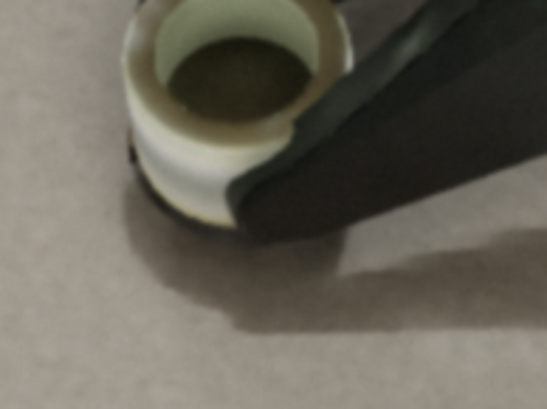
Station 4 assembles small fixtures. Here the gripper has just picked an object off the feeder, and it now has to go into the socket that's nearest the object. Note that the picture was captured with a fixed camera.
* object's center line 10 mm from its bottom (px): (237, 66)
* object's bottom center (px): (245, 146)
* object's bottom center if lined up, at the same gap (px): (256, 91)
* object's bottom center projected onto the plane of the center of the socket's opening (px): (229, 202)
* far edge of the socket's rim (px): (265, 59)

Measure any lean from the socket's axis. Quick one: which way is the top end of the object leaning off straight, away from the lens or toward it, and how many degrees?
Toward the lens, 4°

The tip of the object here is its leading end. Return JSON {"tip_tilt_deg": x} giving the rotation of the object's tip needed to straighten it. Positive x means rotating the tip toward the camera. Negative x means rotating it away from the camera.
{"tip_tilt_deg": 4}

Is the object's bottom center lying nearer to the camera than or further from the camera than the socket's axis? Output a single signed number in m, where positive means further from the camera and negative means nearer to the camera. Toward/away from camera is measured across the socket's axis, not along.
-0.004

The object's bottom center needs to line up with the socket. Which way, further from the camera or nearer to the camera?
further
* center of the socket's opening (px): (240, 149)
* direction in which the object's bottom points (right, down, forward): [-0.02, 0.45, 0.89]

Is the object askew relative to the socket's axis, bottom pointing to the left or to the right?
right

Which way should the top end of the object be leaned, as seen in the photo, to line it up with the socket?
Right
